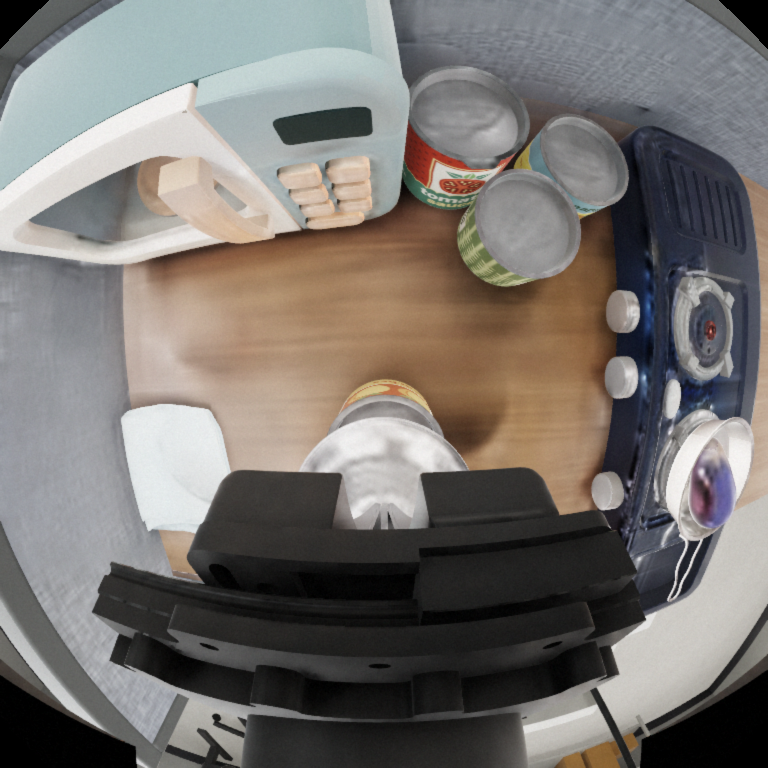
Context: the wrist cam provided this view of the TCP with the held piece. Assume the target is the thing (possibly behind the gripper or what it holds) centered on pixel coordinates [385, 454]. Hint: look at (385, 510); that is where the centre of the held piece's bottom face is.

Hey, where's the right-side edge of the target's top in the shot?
(446, 454)

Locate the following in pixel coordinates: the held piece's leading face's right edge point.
(478, 508)

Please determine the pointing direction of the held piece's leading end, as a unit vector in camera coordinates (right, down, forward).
[-0.01, 0.07, 1.00]

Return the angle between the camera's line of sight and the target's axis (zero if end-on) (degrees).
21.5°

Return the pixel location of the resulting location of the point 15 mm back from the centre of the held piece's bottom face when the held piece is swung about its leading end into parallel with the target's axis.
(385, 526)

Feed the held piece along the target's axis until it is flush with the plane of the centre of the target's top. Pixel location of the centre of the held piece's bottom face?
(385, 494)

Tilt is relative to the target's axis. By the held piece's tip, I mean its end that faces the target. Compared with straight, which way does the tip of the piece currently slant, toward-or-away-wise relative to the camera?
Away from the camera

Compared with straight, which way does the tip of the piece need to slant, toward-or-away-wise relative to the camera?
Toward the camera

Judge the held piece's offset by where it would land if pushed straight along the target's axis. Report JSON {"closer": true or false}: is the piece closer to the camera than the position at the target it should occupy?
{"closer": false}

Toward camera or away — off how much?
24 mm away from the camera.
